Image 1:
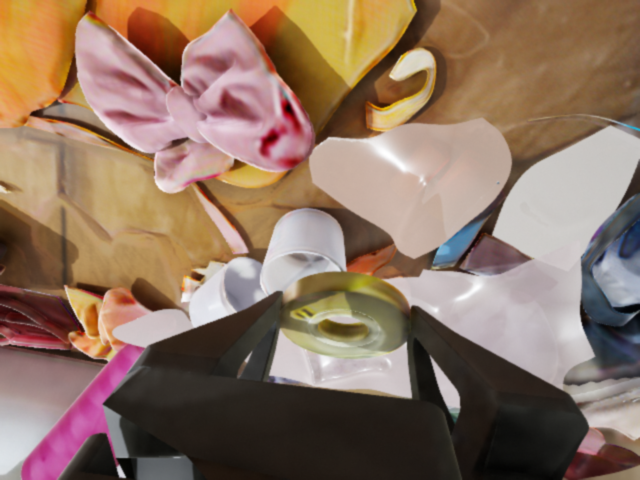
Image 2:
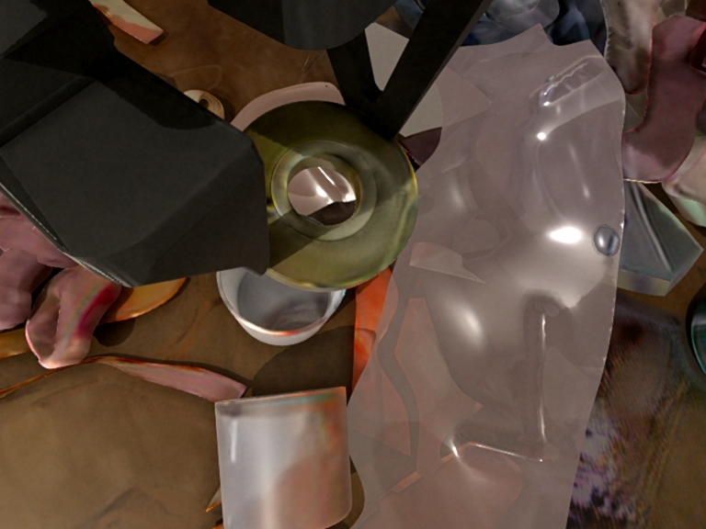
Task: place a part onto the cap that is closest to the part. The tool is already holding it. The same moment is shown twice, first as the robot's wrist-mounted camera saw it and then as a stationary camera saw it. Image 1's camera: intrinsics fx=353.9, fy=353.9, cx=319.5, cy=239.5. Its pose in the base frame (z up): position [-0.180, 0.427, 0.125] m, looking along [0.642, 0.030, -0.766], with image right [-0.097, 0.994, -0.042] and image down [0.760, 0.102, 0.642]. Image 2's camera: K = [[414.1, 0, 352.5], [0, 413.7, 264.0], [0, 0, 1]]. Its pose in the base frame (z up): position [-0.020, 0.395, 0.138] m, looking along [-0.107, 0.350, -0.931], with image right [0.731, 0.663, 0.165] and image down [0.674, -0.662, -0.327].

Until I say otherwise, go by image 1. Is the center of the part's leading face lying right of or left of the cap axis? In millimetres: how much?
right, 20.0 mm
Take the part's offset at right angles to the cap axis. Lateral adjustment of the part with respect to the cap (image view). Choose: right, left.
Left
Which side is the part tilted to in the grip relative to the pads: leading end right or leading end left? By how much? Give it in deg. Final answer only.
0°
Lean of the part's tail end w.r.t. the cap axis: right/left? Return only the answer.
left
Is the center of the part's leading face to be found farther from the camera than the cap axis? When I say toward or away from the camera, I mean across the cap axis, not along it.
no
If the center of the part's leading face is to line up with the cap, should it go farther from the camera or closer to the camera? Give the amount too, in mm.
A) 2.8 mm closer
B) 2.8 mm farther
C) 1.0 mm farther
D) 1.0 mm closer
B
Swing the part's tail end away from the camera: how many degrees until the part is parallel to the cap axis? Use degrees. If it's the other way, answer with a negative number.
-7
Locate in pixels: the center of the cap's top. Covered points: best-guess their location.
(303,283)
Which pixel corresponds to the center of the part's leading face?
(344,310)
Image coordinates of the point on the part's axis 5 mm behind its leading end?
(343,320)
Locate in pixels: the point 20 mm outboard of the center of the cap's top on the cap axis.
(300,316)
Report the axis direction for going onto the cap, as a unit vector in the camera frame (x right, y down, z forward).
[0.04, -0.64, 0.77]
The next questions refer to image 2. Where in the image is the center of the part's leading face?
(320,200)
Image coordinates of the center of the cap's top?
(284,269)
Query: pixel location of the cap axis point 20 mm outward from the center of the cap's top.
(284,248)
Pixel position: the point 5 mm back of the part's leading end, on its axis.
(323,194)
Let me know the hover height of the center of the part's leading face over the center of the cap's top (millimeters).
17.7 mm
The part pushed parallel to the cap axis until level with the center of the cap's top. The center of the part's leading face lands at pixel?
(316,224)
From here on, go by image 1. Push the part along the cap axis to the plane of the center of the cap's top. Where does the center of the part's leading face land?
(344,281)
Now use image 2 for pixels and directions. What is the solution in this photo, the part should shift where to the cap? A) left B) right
A
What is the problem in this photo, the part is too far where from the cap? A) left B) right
B
